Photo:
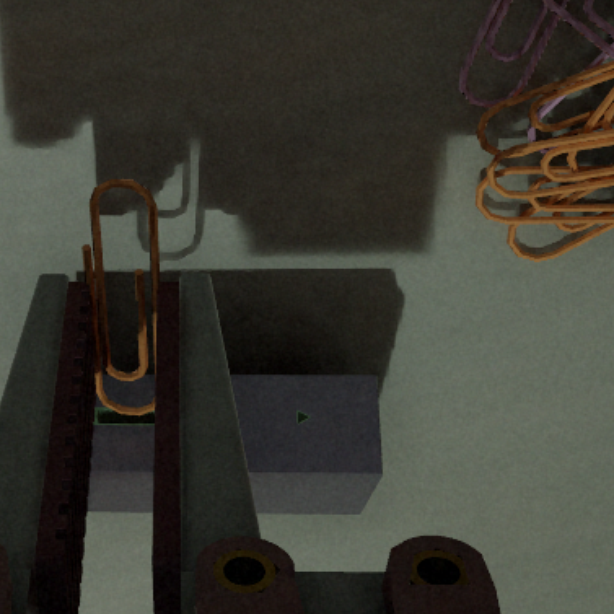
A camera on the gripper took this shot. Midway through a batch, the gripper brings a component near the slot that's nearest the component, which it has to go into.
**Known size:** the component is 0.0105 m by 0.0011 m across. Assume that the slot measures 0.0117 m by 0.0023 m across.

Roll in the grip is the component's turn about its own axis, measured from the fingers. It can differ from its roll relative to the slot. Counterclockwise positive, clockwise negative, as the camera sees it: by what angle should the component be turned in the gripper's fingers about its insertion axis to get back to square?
7°
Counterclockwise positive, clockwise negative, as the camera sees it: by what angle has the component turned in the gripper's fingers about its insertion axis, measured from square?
-7°
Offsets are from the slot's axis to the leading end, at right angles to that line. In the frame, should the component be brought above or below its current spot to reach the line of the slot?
Above
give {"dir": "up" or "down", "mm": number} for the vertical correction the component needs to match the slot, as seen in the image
{"dir": "up", "mm": 0.9}
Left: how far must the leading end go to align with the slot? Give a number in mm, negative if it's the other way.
-0.4
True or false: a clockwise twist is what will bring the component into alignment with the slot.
False
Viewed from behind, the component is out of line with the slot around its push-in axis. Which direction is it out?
Clockwise
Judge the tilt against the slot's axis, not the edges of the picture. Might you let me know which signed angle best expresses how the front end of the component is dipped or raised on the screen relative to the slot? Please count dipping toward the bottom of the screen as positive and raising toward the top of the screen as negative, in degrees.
+24°
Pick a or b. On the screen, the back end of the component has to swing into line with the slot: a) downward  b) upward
a
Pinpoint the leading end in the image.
(130, 413)
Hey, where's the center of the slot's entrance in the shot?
(134, 416)
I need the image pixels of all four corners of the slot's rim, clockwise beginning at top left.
(96, 409), (172, 409), (172, 423), (96, 423)
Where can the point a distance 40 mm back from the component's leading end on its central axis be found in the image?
(118, 220)
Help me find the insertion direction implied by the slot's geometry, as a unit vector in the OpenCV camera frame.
[0.08, 0.36, 0.93]
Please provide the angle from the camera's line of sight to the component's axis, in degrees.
39°
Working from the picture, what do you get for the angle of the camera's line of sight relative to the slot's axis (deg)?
15°
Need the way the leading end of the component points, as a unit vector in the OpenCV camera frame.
[0.07, 0.71, 0.70]
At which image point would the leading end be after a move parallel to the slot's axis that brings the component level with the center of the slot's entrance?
(131, 421)
